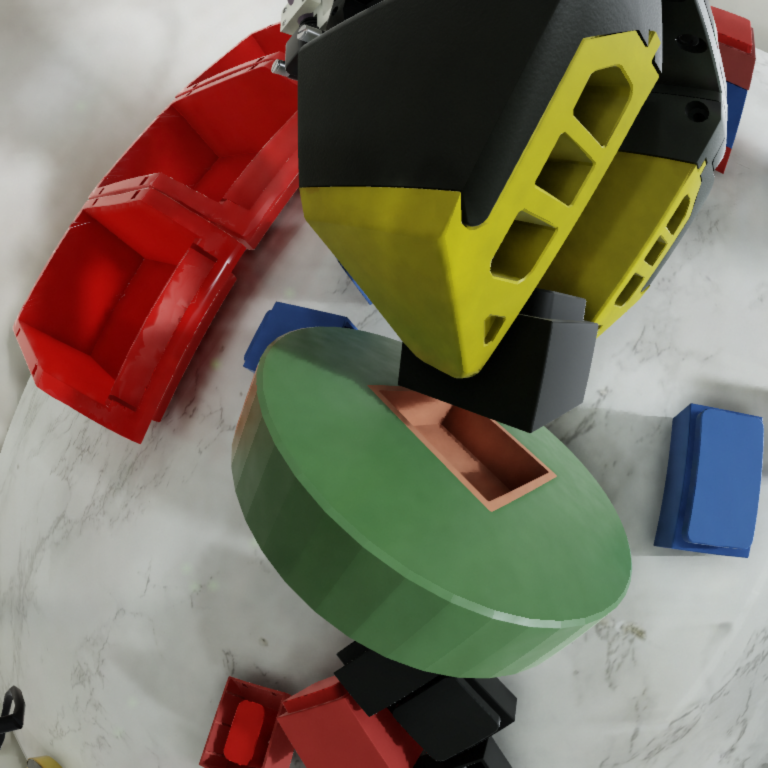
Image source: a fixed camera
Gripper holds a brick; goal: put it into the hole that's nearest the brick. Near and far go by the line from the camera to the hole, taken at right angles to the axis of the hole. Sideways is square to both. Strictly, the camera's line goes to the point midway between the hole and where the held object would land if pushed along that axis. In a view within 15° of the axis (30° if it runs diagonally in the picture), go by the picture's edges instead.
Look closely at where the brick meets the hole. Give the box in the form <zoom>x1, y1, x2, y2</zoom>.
<zoom>320, 270, 630, 580</zoom>
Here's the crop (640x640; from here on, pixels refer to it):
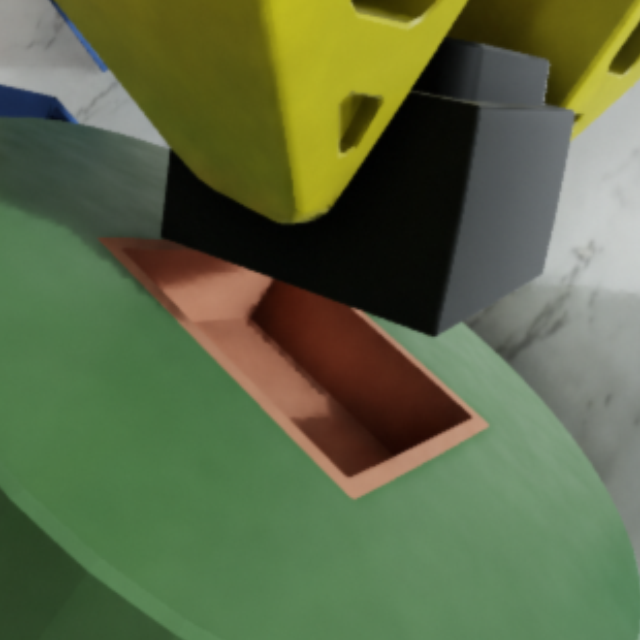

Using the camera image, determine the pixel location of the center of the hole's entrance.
(313,341)

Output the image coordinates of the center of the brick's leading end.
(365,257)

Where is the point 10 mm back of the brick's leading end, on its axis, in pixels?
(380,165)

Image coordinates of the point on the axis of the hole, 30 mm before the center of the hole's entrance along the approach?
(462,109)

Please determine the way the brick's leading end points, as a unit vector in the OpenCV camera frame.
[-0.10, 0.96, 0.27]

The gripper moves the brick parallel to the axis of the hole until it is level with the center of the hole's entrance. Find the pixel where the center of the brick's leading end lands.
(310,338)

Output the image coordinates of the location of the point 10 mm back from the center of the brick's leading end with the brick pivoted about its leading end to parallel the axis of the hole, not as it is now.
(415,179)

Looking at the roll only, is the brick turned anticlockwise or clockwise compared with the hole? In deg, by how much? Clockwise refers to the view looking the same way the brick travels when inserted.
1.2 degrees anticlockwise

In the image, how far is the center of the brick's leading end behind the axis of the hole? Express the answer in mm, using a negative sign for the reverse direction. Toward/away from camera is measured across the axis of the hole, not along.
0.2

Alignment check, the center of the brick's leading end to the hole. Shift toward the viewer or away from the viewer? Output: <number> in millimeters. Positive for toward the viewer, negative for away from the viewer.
0.2

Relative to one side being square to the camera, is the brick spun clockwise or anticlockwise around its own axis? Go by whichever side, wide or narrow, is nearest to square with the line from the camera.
Clockwise
